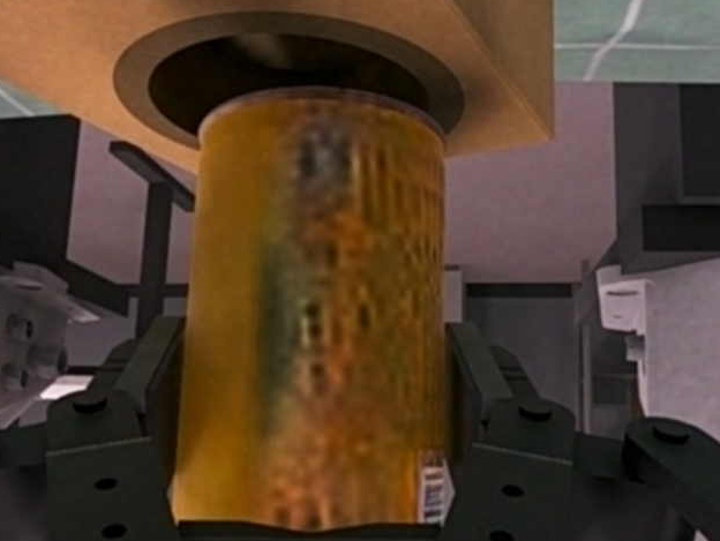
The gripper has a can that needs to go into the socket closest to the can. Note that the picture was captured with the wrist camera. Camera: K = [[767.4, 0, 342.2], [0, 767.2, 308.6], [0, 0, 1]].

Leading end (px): (323, 141)
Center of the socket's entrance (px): (290, 107)
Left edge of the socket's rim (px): (150, 98)
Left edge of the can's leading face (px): (199, 134)
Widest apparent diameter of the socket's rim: 283 px
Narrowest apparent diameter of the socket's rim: 124 px
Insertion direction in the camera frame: [0.04, -0.98, 0.18]
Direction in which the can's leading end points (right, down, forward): [0.03, -0.98, 0.18]
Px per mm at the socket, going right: 5.2
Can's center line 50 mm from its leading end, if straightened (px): (312, 386)
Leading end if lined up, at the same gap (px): (290, 121)
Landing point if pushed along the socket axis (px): (324, 128)
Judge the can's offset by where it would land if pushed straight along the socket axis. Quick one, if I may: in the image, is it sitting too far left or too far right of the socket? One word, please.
right
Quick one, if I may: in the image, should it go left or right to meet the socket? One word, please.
left
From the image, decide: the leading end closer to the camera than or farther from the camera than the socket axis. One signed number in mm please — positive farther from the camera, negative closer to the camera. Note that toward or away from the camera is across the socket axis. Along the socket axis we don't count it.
9.0
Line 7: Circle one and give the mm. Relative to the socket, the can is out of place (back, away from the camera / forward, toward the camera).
Back, away from the camera, 9.0 mm
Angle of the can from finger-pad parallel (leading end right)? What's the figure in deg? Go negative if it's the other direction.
1.0
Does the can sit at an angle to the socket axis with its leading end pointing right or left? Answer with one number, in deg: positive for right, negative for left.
-0.4
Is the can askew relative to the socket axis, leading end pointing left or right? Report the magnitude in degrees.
Left, 0.4°
